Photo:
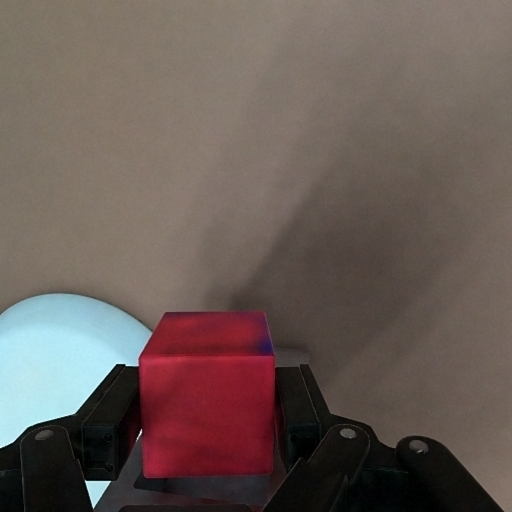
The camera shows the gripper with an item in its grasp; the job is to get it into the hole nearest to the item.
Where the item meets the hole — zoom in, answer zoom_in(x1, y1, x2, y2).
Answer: zoom_in(60, 212, 360, 512)
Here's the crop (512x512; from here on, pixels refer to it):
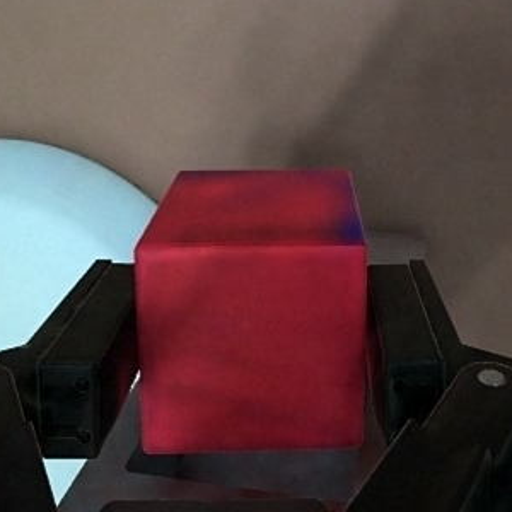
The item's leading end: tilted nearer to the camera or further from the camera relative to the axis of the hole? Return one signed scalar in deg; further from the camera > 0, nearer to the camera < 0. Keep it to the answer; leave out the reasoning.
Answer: -5
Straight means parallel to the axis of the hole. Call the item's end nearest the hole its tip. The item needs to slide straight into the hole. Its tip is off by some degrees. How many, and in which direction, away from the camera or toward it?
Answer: 5 degrees, toward the camera.
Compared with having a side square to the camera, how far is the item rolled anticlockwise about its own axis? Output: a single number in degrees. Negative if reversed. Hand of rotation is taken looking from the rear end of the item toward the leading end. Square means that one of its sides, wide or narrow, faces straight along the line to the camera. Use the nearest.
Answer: -4
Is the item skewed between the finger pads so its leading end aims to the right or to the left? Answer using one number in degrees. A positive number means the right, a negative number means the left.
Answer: 0
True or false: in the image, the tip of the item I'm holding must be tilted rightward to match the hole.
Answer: True
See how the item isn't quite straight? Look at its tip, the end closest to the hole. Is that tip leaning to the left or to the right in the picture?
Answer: Left
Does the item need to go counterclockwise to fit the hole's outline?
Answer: No
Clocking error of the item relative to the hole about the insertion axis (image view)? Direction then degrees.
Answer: CCW 12 deg
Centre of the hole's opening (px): [264, 397]
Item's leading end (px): [260, 382]
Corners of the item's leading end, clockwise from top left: [182, 329], [347, 326], [363, 452], [141, 458]
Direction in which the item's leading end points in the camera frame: [-0.01, 0.98, 0.17]
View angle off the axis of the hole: 49 deg
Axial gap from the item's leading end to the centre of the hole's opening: 4.9 mm
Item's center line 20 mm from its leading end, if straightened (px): [257, 314]
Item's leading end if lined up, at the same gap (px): [264, 381]
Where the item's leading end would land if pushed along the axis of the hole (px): [261, 398]
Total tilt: 5 deg
